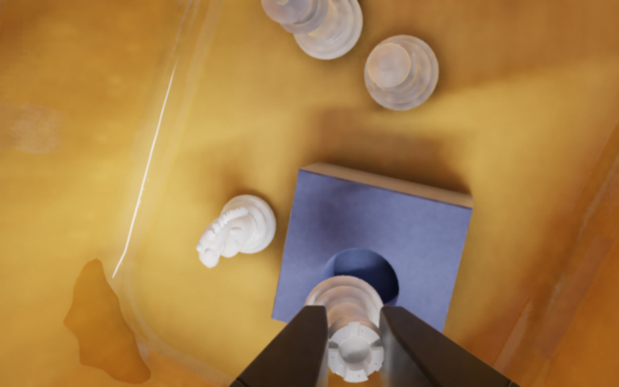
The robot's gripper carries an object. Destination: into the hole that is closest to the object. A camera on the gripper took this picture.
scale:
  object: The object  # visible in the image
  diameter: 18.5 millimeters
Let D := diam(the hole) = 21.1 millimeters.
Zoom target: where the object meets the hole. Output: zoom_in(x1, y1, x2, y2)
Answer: zoom_in(220, 147, 460, 387)
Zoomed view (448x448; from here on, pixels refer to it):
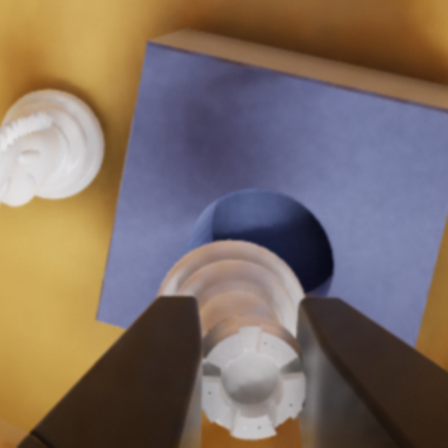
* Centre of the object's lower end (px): [229, 313]
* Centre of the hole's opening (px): [258, 261]
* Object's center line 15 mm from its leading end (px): [240, 346]
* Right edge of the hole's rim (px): [333, 267]
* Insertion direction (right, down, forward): [0.27, -0.13, 0.95]
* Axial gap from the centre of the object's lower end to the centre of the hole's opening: 21.1 mm
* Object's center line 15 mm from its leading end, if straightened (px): [200, 359]
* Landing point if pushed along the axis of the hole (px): [261, 263]
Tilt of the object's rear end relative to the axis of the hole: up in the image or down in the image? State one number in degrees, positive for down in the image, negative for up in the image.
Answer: -6
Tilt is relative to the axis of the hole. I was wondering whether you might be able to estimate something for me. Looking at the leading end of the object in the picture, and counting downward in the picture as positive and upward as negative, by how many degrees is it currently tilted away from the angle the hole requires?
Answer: +6°
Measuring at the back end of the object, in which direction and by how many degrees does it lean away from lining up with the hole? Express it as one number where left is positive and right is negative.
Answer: -16°
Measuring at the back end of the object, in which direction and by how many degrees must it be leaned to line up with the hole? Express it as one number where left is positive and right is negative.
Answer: +16°
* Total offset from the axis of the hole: 0.4 mm
